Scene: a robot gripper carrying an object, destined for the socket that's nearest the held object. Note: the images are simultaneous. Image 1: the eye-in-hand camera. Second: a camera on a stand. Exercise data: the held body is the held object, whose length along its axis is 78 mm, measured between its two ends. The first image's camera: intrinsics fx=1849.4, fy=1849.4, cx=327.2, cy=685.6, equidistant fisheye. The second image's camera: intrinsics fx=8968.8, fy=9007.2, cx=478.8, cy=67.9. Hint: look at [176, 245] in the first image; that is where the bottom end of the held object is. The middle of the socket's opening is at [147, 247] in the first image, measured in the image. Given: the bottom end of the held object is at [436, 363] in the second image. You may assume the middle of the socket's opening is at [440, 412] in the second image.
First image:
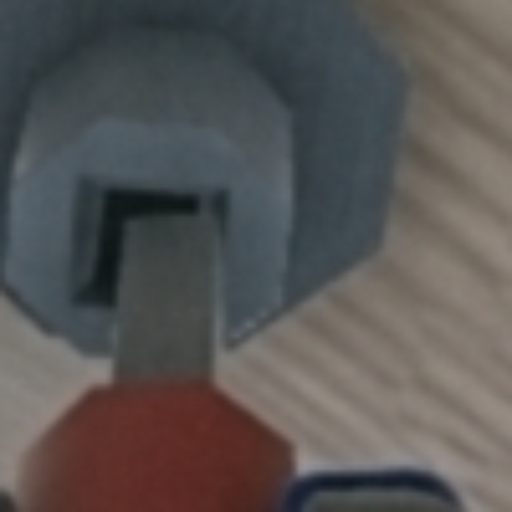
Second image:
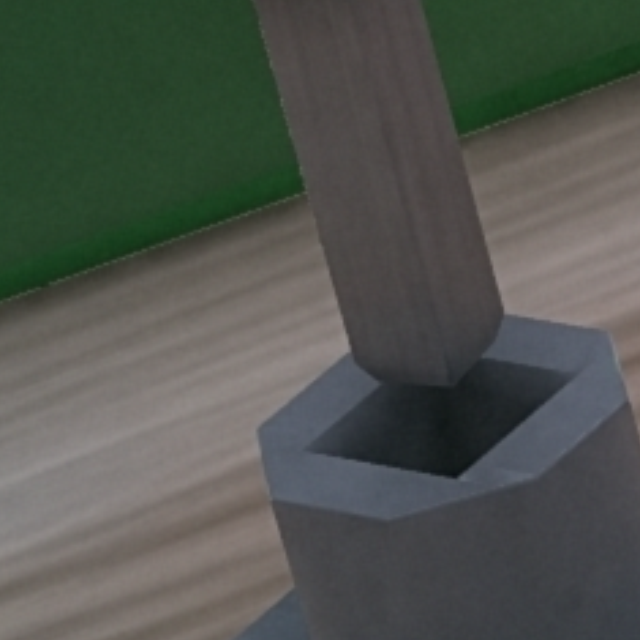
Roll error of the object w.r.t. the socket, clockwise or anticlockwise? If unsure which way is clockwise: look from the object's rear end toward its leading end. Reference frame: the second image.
Anticlockwise

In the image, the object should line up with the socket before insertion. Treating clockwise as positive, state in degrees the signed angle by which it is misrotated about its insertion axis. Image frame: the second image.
-9°

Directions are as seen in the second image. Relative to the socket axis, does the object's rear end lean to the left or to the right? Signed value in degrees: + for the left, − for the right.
0

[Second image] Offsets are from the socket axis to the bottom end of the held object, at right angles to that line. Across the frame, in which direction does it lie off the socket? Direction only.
right

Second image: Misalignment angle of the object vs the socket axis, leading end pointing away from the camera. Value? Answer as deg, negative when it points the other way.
0

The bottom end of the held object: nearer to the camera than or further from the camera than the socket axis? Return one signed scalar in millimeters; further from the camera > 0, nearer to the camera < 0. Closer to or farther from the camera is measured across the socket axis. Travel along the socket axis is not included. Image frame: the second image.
2.9

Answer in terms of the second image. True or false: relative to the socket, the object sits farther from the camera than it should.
True
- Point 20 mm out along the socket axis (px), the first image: [134, 375]
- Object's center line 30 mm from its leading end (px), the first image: [163, 453]
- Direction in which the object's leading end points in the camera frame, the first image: [-0.04, -0.69, 0.73]
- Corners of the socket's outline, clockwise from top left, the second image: [313, 447], [426, 353], [567, 377], [455, 473]
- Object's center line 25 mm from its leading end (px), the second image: [344, 27]
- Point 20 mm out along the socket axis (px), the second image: [364, 144]
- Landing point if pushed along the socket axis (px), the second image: [444, 389]
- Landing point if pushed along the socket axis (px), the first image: [176, 233]
